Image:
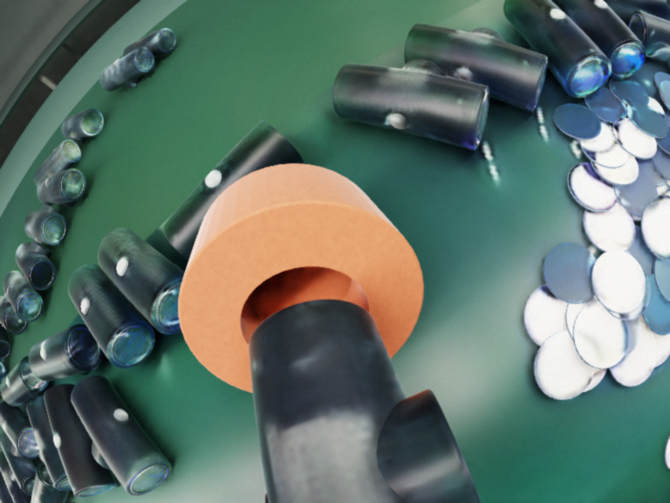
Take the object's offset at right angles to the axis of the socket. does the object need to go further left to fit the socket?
yes
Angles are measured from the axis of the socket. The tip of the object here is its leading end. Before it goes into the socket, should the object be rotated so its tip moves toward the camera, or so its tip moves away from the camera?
It should be rotated so its tip moves away from the camera.
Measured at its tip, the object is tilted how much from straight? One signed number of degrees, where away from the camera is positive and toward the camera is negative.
-11°
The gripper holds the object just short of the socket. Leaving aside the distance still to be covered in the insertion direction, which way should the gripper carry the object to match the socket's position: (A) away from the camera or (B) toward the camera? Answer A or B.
A
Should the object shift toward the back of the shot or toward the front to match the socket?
Toward the back
